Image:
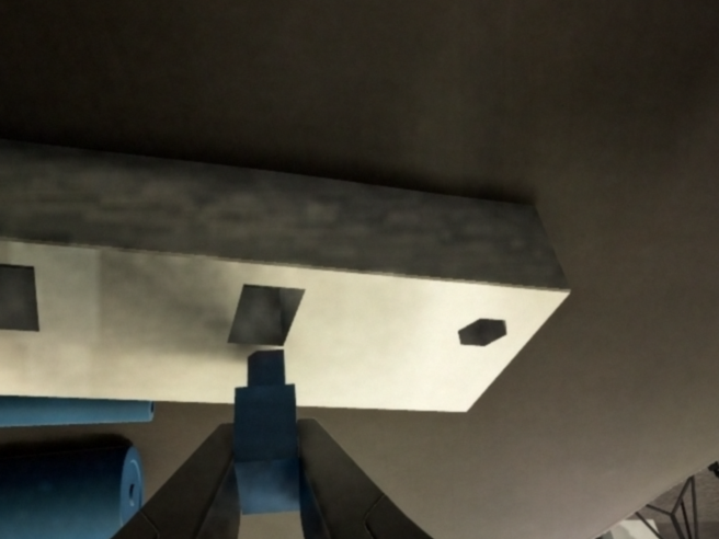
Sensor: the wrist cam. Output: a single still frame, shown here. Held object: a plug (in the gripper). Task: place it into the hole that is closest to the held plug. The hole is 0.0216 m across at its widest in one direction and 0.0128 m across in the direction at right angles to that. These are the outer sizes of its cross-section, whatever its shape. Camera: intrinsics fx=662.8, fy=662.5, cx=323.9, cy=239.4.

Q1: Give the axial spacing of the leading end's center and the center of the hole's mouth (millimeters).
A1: 6.2 mm
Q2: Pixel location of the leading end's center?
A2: (267, 373)
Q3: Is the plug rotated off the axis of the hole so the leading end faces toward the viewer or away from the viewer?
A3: Away
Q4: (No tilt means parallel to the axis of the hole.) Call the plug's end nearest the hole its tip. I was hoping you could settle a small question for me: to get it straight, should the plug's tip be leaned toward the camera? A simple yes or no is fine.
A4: Yes
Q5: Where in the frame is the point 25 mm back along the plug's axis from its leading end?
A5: (268, 479)
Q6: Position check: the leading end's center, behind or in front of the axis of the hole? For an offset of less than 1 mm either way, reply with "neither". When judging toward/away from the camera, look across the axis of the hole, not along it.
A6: Behind
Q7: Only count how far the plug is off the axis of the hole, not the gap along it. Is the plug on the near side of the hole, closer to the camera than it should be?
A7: No
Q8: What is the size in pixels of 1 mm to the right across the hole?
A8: 4.7
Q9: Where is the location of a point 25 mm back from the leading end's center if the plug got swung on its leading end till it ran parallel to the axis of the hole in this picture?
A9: (272, 484)
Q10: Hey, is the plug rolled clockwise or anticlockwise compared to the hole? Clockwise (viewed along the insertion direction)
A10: Anticlockwise
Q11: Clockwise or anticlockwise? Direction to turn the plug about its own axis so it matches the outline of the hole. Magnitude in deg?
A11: Clockwise, 15°
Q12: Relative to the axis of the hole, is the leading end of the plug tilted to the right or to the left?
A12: Right
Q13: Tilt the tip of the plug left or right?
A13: Left
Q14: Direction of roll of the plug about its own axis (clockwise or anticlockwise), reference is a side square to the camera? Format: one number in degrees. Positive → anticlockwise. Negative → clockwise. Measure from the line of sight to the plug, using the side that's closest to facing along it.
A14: 3
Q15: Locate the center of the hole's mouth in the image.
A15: (264, 317)
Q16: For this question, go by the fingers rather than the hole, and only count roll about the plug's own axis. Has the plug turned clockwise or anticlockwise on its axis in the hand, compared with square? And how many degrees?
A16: Anticlockwise, 1°
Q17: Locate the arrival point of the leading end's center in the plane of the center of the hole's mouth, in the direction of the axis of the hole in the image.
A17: (266, 349)
